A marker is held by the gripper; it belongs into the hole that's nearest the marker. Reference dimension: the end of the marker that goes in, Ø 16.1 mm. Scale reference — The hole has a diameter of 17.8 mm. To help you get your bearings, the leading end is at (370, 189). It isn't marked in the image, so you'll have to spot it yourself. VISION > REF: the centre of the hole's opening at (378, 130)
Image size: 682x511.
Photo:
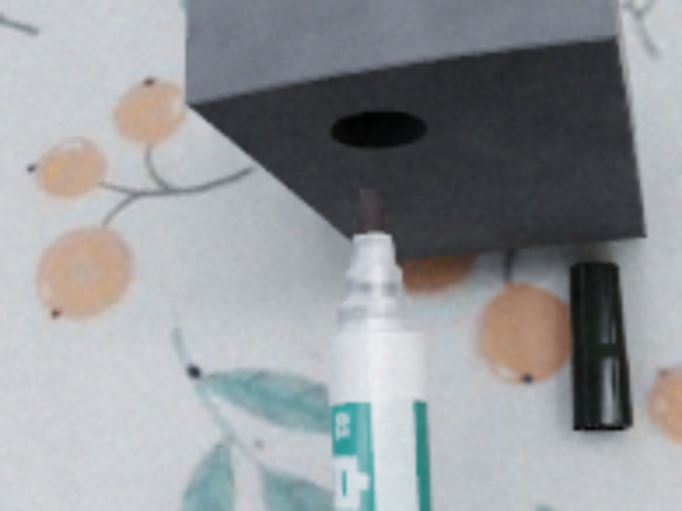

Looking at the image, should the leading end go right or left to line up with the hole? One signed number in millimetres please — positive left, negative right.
-1.9

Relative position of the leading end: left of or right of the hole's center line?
left

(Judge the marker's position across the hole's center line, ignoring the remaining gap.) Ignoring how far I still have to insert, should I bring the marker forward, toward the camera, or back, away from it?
I should bring it back.
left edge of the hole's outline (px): (330, 132)
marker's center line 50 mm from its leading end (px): (382, 481)
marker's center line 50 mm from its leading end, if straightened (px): (381, 480)
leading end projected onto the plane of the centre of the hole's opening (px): (367, 105)
